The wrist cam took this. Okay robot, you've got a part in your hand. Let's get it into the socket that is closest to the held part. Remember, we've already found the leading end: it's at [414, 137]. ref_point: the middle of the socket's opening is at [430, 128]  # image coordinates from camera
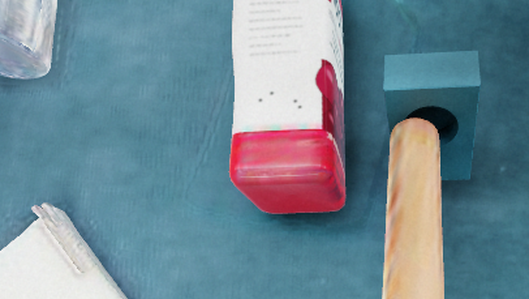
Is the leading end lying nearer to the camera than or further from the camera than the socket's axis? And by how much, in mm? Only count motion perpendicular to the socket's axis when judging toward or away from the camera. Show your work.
Leading end at [414, 137], socket at [430, 128]
Gap along the axis ≈ 2.2 mm
Pushed straight in, it lands at [414, 134]
Its miss has a component of 5.2 px further from the camera
Scale that way ≈ 1.4 px/mm
Offset = 5.2 / 1.4 = 3.7 mm
Answer: Further, 3.7 mm

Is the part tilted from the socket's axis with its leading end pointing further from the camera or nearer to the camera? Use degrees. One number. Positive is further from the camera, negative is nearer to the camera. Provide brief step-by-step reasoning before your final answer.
Leading end at [414, 137]
50 mm back along its center line: [414, 209]
If it were straight, that would be at [414, 216]
The difference has a component of 6.5 px nearer to the camera
At about 1.18 px/mm, that's 6.5 / 1.18 = 5.5 mm
Its tail end leans asin(5.5 / 50) = 6° that way, so its leading end points further from the camera
Answer: 6

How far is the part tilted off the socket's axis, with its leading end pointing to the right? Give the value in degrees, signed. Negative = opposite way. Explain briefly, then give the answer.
Leading end at [414, 137]
50 mm back along its center line: [414, 209]
If it were straight, that would be at [414, 216]
The difference has a component of 0.2 px to the right
At about 2.07 px/mm, that's 0.2 / 2.07 = 0.1 mm
Its tail end leans asin(0.1 / 50) = 0° that way
Answer: 0

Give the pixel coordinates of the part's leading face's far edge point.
[415, 156]

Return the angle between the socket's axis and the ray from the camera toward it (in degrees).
46°
